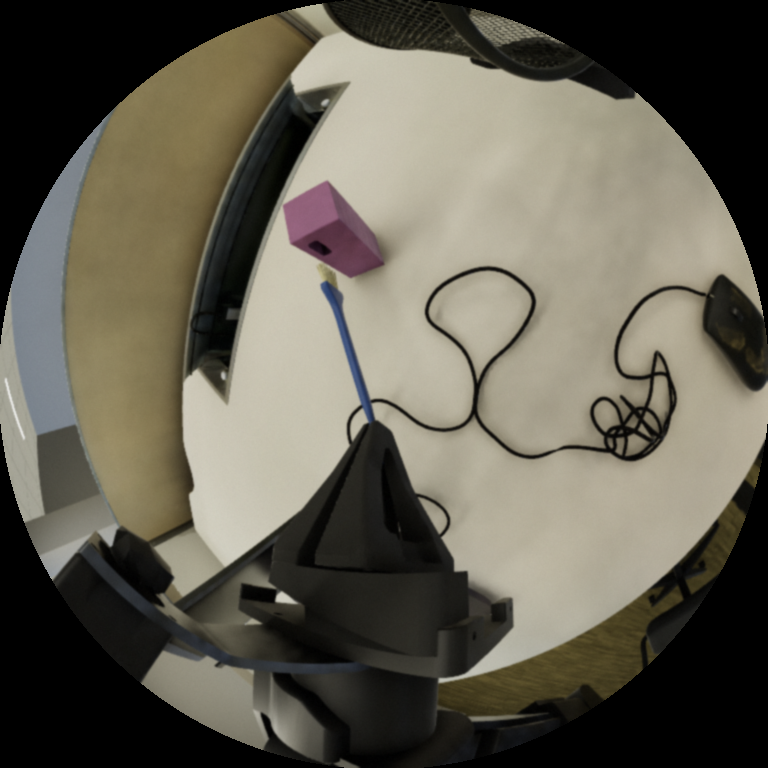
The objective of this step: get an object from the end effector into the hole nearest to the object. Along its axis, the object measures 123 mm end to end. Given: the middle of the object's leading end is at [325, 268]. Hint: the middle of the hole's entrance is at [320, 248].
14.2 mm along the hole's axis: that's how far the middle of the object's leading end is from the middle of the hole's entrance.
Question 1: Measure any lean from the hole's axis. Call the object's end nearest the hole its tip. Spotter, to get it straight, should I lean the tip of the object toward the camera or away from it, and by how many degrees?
Toward the camera, 14°

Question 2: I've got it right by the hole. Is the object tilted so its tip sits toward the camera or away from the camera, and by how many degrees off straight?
Tip away from the camera, 14°

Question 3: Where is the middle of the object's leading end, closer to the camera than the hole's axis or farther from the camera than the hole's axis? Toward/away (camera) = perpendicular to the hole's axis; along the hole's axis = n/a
Farther

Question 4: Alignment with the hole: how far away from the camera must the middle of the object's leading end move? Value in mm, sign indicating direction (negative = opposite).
-3
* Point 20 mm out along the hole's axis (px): [327, 274]
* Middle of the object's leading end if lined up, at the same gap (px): [325, 267]
